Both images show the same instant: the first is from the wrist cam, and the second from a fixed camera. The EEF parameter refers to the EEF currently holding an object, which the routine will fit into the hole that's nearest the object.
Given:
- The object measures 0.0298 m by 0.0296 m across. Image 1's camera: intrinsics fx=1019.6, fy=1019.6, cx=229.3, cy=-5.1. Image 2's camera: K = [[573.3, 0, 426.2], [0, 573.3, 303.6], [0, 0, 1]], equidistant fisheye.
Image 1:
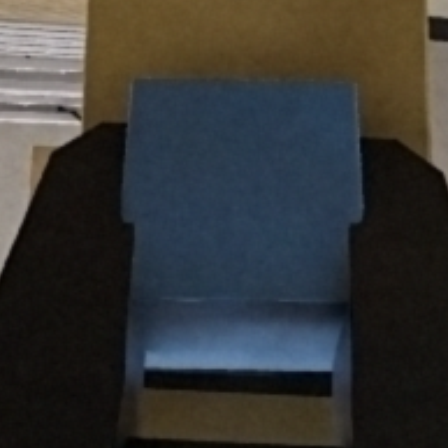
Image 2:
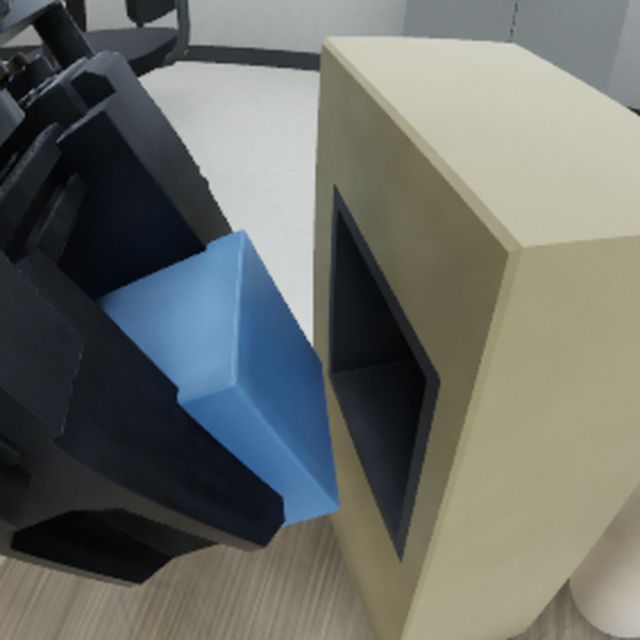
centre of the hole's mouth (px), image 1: [227, 262]
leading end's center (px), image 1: [240, 267]
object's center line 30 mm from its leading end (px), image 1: [242, 183]
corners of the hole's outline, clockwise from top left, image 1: [127, 153], [334, 154], [335, 379], [119, 369]
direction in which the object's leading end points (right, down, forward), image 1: [0.00, 0.57, 0.82]
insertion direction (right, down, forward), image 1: [0.17, 0.20, 0.96]
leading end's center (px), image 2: [289, 368]
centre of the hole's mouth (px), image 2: [365, 376]
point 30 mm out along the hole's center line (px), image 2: [146, 414]
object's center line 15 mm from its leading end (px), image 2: [197, 401]
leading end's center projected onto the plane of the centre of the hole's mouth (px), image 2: [357, 357]
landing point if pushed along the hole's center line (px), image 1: [250, 264]
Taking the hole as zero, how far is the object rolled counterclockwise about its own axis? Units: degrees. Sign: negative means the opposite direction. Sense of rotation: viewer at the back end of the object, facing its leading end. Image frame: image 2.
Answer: 2
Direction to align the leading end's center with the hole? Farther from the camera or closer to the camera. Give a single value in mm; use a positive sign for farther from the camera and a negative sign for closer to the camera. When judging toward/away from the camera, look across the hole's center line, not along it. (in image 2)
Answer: -2.3
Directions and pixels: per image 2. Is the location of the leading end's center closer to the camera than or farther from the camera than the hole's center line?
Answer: farther
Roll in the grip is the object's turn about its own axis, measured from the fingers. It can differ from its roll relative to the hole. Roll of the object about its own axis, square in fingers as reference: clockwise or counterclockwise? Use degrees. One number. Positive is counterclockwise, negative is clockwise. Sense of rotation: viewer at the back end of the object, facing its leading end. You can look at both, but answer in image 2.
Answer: 1
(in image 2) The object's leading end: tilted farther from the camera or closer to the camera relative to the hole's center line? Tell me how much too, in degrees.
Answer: closer, 23 deg
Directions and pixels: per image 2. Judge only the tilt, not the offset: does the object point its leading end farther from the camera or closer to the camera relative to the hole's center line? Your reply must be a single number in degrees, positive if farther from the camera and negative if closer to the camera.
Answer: -23
